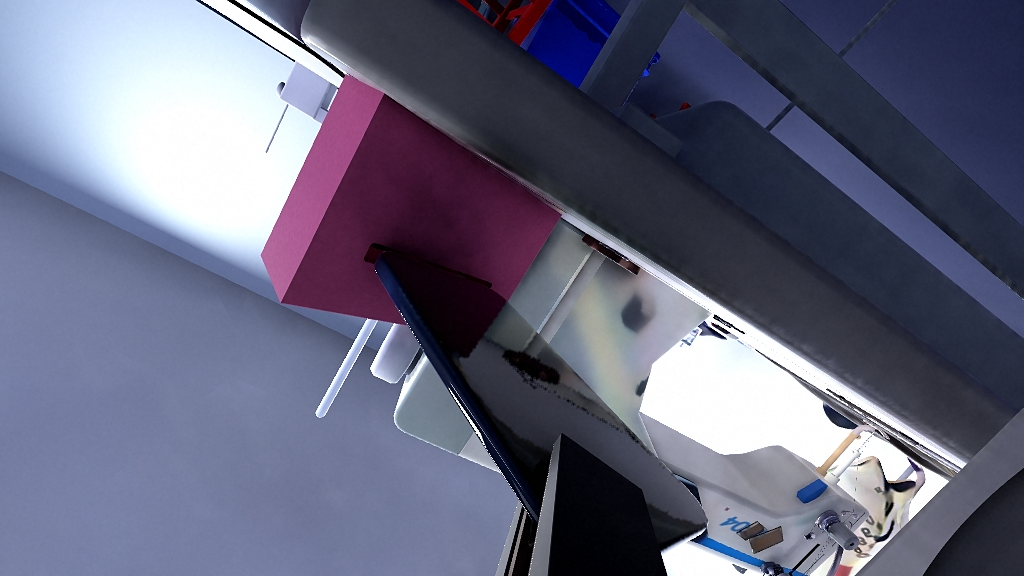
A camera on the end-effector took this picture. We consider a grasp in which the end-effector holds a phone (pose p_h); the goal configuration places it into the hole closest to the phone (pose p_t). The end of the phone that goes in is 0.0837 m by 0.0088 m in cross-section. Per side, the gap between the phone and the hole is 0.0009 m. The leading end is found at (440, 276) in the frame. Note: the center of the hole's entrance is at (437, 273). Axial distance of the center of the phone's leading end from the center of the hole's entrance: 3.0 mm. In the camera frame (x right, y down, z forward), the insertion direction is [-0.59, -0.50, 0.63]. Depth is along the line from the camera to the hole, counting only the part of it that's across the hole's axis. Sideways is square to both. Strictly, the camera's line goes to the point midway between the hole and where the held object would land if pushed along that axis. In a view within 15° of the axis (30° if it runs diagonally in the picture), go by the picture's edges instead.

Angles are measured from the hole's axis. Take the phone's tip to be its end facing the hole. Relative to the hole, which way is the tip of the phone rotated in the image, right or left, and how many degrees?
Right, 2.8 degrees
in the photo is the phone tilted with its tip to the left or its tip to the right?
right
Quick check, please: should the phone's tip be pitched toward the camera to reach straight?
Yes
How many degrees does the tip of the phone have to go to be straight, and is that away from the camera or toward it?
3.9°, toward the camera
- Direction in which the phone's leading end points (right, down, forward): [-0.53, -0.50, 0.69]
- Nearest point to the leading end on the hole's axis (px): (439, 276)
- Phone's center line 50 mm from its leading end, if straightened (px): (491, 328)
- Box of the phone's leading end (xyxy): [381, 250, 487, 296]
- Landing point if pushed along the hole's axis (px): (437, 273)
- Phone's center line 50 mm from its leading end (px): (484, 329)
